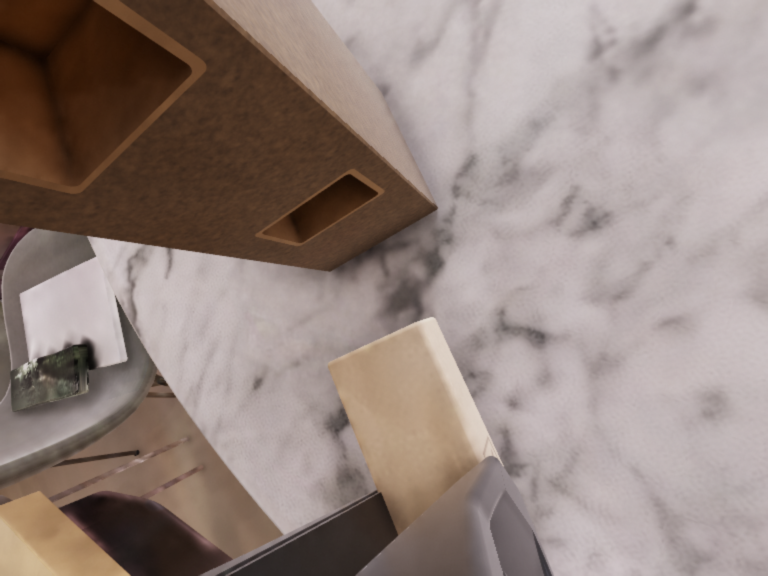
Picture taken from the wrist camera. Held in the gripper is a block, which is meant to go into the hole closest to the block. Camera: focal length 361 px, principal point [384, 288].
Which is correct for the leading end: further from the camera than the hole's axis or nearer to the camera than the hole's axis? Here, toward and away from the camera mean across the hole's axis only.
Further

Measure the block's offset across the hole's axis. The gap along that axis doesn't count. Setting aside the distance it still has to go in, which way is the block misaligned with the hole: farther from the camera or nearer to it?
Farther

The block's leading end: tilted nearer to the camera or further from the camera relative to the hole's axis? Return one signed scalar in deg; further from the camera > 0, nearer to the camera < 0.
-3

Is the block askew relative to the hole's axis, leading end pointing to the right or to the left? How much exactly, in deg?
1° left

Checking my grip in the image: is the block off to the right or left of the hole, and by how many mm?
Right, 1.7 mm
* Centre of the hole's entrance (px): [321, 213]
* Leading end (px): [381, 339]
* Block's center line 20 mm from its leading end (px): [416, 419]
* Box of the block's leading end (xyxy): [324, 315, 434, 363]
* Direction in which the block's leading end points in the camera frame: [-0.40, -0.90, 0.16]
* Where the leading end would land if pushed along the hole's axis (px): [330, 215]
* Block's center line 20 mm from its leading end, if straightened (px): [415, 421]
